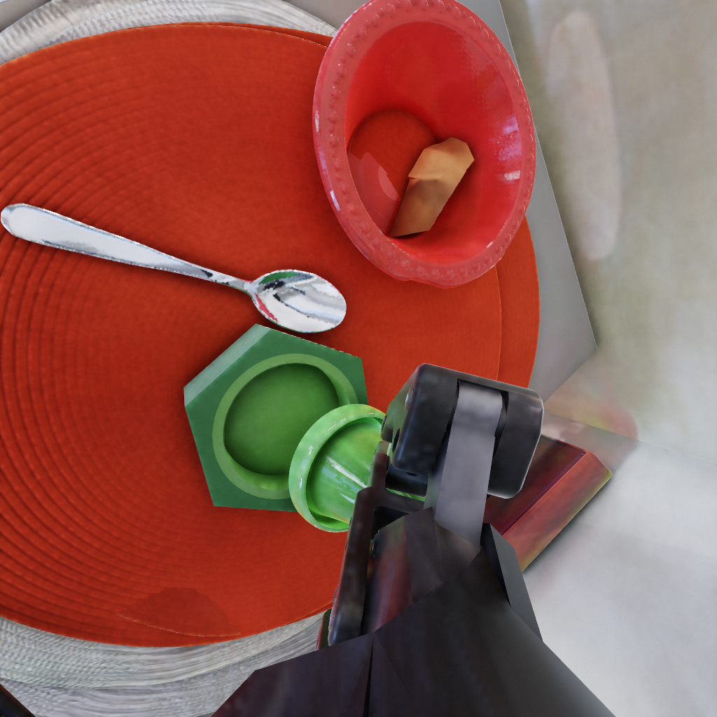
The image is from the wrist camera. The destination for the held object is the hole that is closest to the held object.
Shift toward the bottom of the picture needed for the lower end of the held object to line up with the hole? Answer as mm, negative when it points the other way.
-21.9
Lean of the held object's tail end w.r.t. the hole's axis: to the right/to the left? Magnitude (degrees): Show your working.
Leading end at [345, 463]
20 mm back along its center line: [366, 479]
If it were straight, that would be at [361, 479]
The difference has a component of 5.3 px to the right
At about 1.79 px/mm, that's 5.3 / 1.79 = 3.0 mm
Its tail end leans asin(3.0 / 20) = 9° that way, so its leading end points to the left
Final answer: 9° right
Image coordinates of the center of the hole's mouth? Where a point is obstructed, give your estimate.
[292, 427]
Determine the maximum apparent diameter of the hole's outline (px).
136
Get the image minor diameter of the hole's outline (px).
119
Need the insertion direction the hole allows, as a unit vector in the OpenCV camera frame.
[-0.44, -0.16, 0.88]
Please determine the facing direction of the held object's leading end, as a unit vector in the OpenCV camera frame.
[-0.57, -0.18, 0.80]
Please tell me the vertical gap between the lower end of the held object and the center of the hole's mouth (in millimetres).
10.6
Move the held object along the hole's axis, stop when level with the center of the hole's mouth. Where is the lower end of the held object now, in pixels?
[337, 456]
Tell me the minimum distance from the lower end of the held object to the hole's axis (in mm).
34.4
